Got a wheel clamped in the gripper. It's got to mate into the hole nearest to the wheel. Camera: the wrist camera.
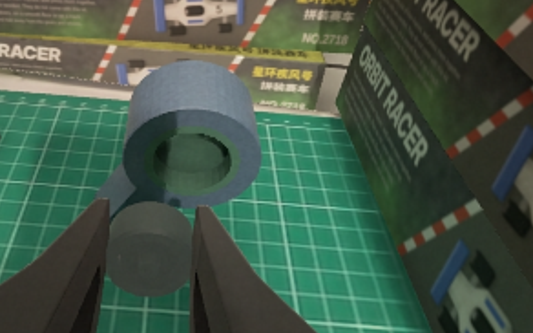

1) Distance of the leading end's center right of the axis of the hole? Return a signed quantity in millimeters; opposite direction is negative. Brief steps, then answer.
Leading end at x=151, y=234, hole at x=191, y=163
Gap along the axis ≈ 29.0 mm
Pushed straight in, it lands at x=156, y=154
Its miss has a component of 35.3 px left
Scale that way ≈ 3.34 px/mm
Offset = 35.3 / 3.34 = 10.6 mm
Answer: -10.6

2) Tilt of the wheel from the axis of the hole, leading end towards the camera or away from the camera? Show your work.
If it were straight, the wheel would be seen about 52° from end-on
It's seen about 41° from end-on
Its back end leans 52 - 41 = 11° towards the camera, so its leading end points away from the camera
Answer: away

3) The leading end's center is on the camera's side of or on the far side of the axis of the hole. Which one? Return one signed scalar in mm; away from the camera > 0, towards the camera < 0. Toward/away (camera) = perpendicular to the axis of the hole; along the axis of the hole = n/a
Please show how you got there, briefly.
Leading end at x=151, y=234, hole at x=191, y=163
Gap along the axis ≈ 29.0 mm
Pushed straight in, it lands at x=156, y=154
Its miss has a component of 8.1 px towards the camera
Scale that way ≈ 2.44 px/mm
Offset = 8.1 / 2.44 = 3.3 mm
Answer: -3.3
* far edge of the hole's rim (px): x=190, y=190
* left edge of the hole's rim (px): x=152, y=162
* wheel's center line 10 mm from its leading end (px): x=149, y=263
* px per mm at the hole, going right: 3.3
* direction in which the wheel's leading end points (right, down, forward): [0.01, -0.44, 0.90]
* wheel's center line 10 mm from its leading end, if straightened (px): x=149, y=269
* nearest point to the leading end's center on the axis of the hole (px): x=193, y=243
